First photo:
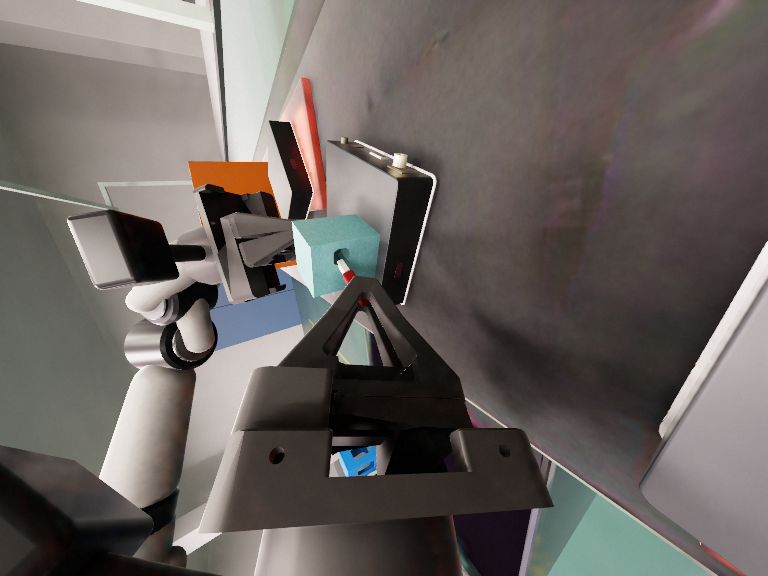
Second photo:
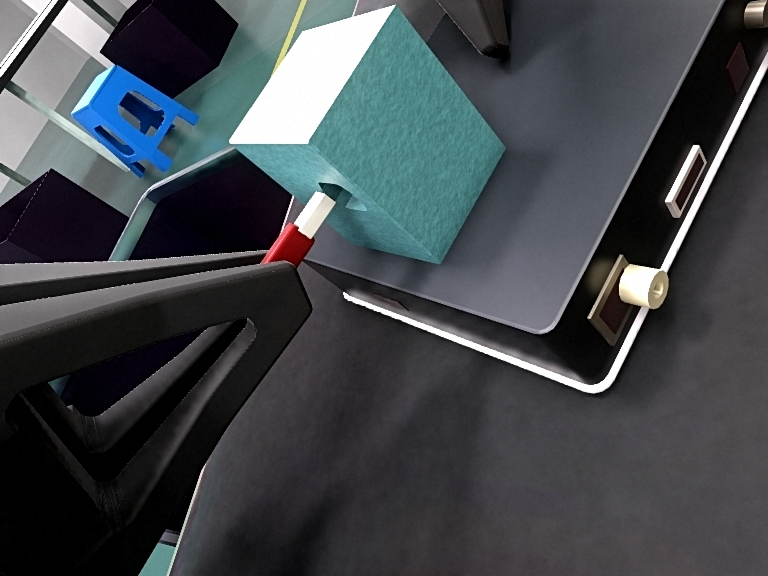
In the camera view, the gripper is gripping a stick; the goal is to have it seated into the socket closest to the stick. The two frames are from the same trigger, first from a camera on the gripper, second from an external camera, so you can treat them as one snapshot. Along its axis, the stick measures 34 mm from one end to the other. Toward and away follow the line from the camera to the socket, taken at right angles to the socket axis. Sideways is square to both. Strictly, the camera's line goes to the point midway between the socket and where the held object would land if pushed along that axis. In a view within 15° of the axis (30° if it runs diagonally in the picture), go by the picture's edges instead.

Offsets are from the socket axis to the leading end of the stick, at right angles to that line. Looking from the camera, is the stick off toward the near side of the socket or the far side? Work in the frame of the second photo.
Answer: Far side
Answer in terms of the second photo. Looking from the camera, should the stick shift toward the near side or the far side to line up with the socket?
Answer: Near side
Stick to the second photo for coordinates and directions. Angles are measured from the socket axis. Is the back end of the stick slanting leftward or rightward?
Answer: It slants leftward.
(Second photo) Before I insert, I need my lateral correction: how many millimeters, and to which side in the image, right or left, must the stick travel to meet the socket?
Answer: 3.2 mm, right
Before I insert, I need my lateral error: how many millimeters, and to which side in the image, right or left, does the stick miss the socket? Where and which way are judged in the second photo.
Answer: 3.2 mm, left
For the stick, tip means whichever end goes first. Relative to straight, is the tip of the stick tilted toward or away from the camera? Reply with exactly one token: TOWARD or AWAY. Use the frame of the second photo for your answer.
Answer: TOWARD
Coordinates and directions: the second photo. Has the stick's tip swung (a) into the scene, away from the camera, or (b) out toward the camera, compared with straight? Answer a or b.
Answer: b
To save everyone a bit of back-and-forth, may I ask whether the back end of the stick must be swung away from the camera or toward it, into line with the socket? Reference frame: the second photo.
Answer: Toward
